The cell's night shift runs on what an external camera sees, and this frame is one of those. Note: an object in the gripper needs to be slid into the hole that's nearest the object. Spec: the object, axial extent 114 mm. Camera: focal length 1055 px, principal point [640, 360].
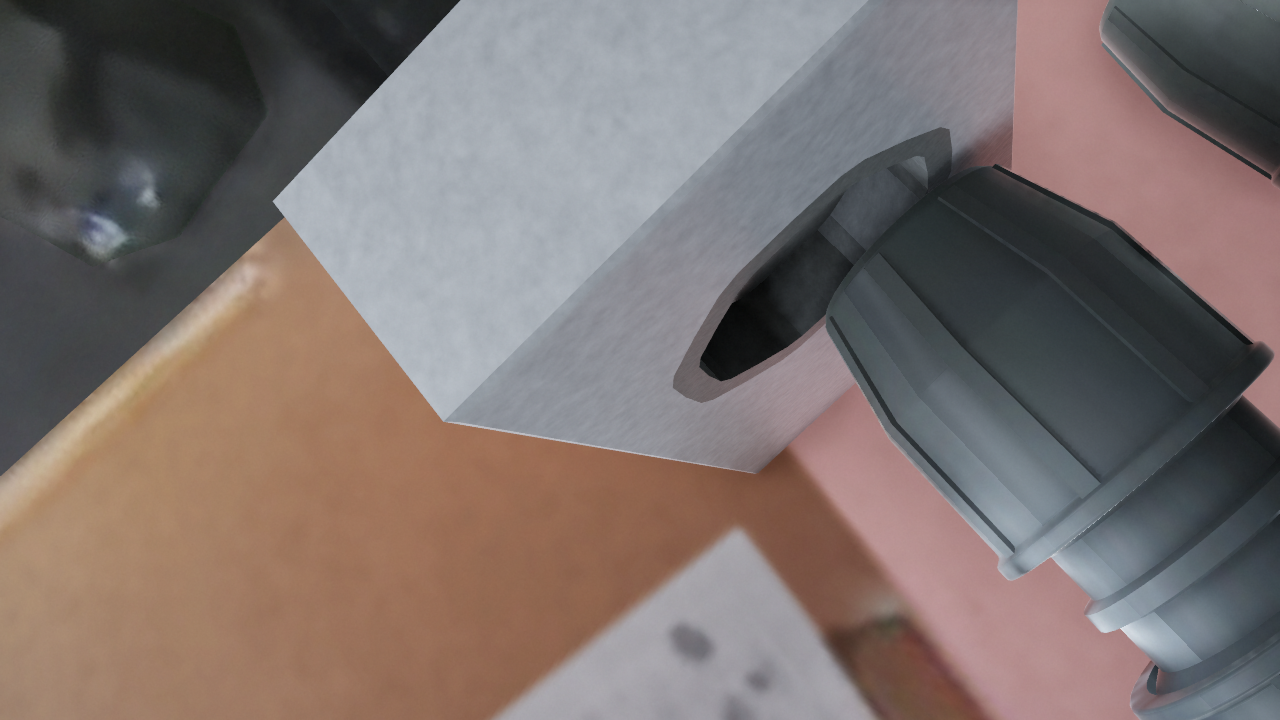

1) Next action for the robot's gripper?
Shift the object 11.6 mm down in the image and 18.4 mm closer to the camera. Then slide it straight in.
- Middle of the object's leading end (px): [903, 247]
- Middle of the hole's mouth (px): [816, 275]
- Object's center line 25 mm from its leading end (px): [1025, 363]
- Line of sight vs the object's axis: 78°
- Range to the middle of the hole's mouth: 15.0 cm
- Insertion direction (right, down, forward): [-0.63, -0.71, 0.32]
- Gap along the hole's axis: 1.4 mm
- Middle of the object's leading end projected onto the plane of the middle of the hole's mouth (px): [897, 240]
